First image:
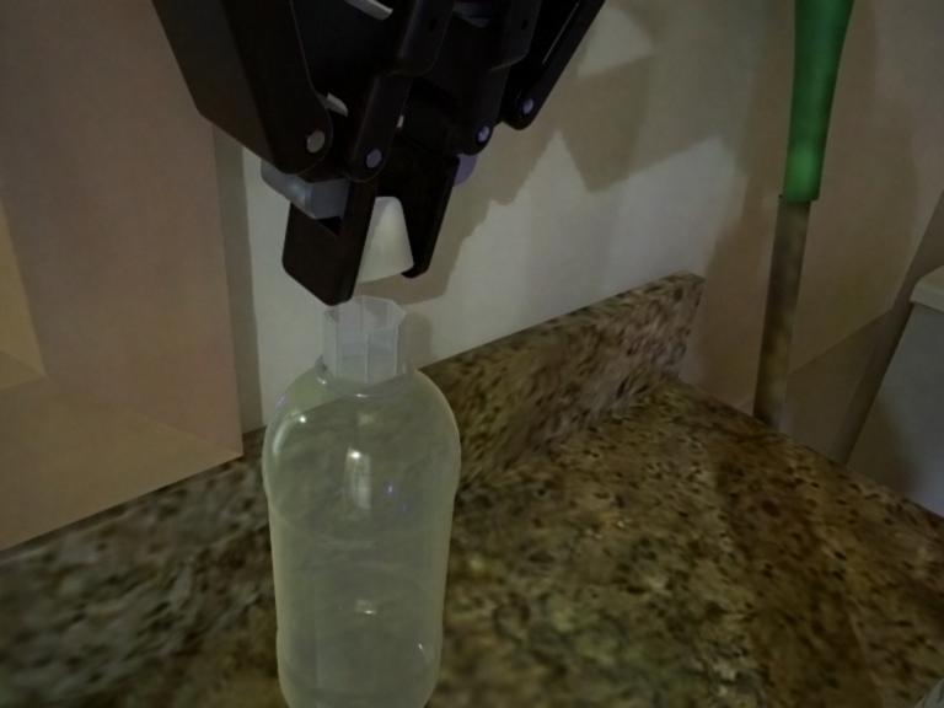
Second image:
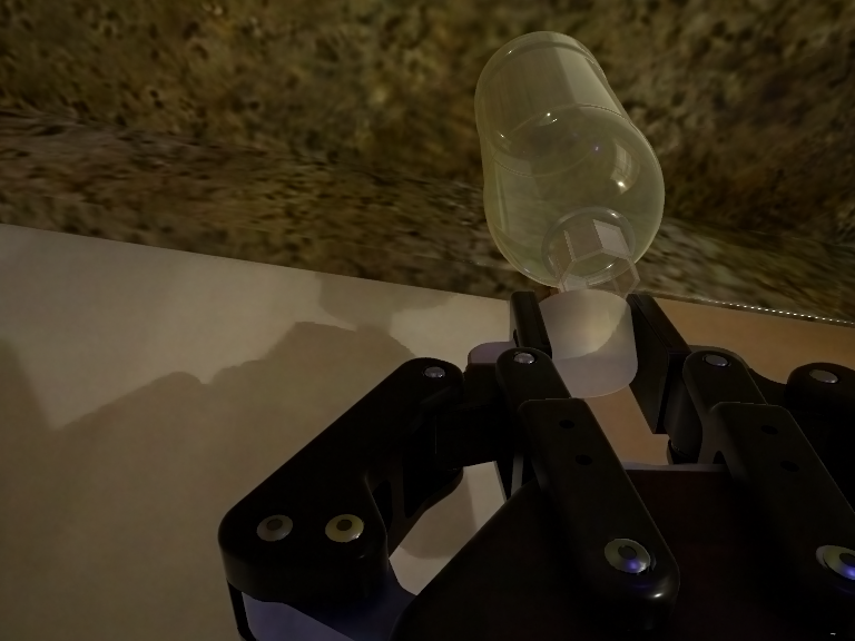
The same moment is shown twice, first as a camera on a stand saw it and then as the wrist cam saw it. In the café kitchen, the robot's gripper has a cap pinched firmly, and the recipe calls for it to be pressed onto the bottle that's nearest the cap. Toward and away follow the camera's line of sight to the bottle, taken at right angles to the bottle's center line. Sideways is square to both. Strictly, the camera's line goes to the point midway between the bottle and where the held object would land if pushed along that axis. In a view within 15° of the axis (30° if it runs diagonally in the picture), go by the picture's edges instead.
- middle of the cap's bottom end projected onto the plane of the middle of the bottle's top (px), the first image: (363, 298)

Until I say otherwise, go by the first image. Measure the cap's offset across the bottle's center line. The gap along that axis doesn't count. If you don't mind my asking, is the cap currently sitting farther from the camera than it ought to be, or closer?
farther

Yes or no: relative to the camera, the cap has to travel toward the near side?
Yes
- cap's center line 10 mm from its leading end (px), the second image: (582, 348)
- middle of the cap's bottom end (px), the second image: (579, 317)
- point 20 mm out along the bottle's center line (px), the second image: (614, 327)
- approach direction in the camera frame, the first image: [-0.09, 0.86, 0.50]
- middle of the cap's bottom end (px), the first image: (364, 273)
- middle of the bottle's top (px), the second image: (598, 282)
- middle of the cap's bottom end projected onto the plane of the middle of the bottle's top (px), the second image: (574, 300)
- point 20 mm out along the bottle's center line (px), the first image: (366, 244)
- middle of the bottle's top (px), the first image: (365, 313)

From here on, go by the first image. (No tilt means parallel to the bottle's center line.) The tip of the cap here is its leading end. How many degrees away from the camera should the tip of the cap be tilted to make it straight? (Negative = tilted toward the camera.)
15°
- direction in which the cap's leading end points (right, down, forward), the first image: [0.16, 0.94, 0.29]

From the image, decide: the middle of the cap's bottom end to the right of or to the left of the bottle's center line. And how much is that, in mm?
0.4 mm left

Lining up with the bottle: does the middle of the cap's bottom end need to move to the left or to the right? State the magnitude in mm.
0.4 mm right
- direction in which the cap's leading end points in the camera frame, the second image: [0.05, -0.85, 0.52]

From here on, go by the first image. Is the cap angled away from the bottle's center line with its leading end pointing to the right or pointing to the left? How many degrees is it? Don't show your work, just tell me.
12° right

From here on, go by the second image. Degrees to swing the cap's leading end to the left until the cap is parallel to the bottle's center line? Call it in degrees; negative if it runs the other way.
9

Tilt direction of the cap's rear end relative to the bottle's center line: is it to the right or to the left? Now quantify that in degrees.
9° left
